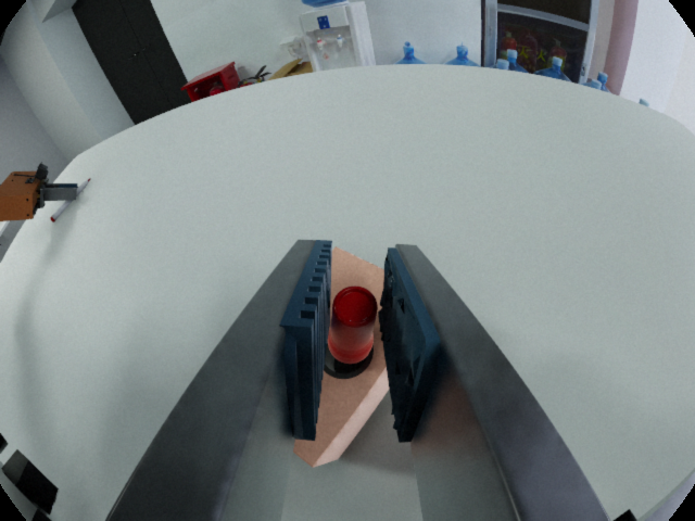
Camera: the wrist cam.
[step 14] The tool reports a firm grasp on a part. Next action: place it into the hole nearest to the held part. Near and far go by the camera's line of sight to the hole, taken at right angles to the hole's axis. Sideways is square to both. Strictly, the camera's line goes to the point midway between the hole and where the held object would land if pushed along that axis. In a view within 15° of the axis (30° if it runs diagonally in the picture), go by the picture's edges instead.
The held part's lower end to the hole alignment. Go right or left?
Left
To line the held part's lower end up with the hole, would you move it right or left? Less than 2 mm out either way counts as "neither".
Left
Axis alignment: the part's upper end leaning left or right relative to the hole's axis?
Right
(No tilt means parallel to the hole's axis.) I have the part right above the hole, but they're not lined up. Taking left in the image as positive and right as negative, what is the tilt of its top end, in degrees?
-8.9°
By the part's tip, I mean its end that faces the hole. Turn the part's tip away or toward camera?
toward
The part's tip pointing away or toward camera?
away
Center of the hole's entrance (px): (344, 351)
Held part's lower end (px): (350, 342)
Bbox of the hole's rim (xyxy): [322, 329, 368, 373]
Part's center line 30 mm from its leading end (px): (354, 308)
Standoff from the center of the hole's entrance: 2.7 mm
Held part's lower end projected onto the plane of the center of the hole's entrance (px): (351, 345)
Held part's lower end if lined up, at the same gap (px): (343, 348)
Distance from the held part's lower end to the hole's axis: 3.0 mm
